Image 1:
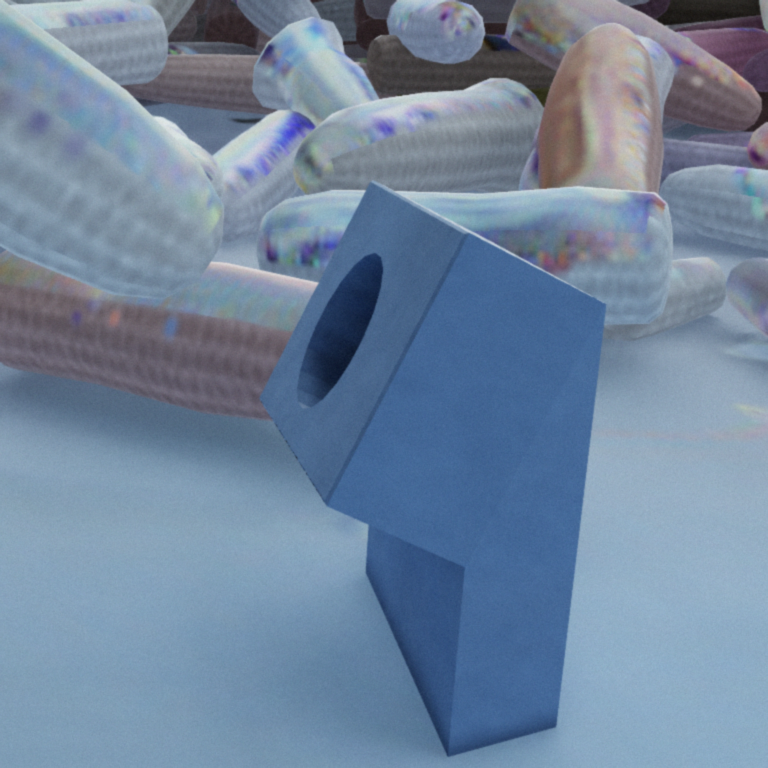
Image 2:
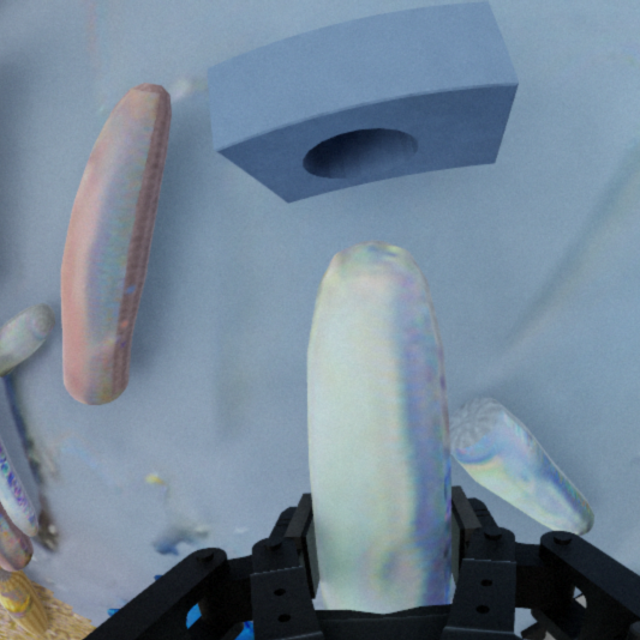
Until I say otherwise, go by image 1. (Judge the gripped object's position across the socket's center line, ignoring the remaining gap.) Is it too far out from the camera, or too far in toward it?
Too far out from the camera, 2.0 mm.
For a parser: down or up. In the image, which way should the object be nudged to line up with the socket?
down
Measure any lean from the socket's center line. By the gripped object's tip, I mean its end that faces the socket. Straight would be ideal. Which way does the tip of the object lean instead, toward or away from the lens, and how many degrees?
Toward the lens, 5.7°
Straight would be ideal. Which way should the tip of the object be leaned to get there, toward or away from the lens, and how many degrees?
Away from the lens, 5.7°
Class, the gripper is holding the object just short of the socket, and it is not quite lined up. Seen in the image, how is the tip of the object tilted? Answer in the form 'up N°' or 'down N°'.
down 7.6°
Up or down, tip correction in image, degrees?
Up 7.6°
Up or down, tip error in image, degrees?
Down 7.6°
